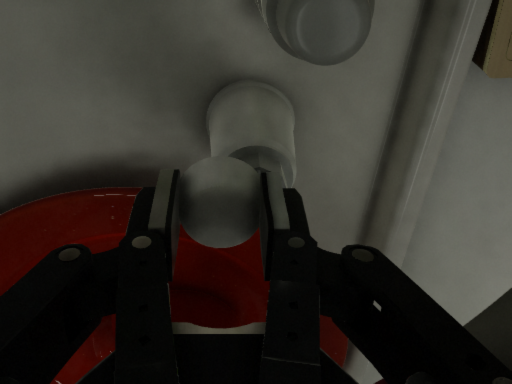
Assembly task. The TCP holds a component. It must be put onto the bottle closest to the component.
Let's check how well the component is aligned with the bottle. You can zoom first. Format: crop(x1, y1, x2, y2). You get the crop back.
crop(100, 100, 350, 350)
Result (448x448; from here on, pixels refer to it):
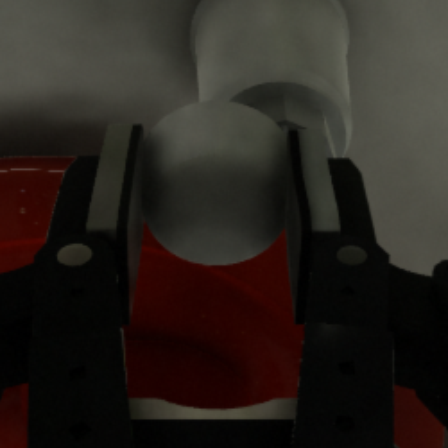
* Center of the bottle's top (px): (280, 170)
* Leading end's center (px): (217, 169)
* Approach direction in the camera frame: [-0.05, -0.56, 0.83]
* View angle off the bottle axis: 35°
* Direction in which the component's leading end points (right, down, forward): [-0.05, -0.54, 0.84]
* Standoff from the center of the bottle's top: 14 mm
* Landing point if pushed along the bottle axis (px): (217, 132)
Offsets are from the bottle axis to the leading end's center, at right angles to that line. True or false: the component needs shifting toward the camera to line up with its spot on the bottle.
False
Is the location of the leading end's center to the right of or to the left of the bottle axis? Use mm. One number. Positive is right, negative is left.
-14
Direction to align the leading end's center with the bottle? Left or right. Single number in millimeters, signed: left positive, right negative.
-14
